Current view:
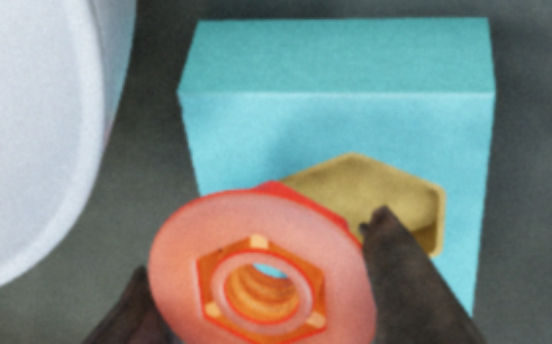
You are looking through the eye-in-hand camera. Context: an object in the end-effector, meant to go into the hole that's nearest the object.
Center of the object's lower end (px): (277, 248)
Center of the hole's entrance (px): (355, 220)
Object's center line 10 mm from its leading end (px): (264, 286)
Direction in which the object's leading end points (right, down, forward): [0.22, -0.50, 0.84]
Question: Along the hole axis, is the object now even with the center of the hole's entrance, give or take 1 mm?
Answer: No
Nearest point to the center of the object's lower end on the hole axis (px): (351, 296)
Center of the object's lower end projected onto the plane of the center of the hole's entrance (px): (288, 173)
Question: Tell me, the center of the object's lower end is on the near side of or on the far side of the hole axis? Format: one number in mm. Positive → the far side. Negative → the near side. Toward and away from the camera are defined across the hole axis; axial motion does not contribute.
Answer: -11.0
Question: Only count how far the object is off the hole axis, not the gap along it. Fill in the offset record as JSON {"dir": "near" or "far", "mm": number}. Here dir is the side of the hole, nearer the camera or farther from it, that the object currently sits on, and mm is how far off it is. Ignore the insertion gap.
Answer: {"dir": "near", "mm": 11.0}
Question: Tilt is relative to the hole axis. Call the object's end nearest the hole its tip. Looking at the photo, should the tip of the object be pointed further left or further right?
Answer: It should be pointed further left.
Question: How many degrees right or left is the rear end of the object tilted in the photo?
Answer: 6° left.
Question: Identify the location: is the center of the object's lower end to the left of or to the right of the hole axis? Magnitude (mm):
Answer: 13.1 mm left
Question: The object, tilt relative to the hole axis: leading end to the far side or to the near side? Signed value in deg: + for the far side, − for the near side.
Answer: 14
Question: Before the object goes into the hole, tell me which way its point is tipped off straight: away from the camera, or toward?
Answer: Away
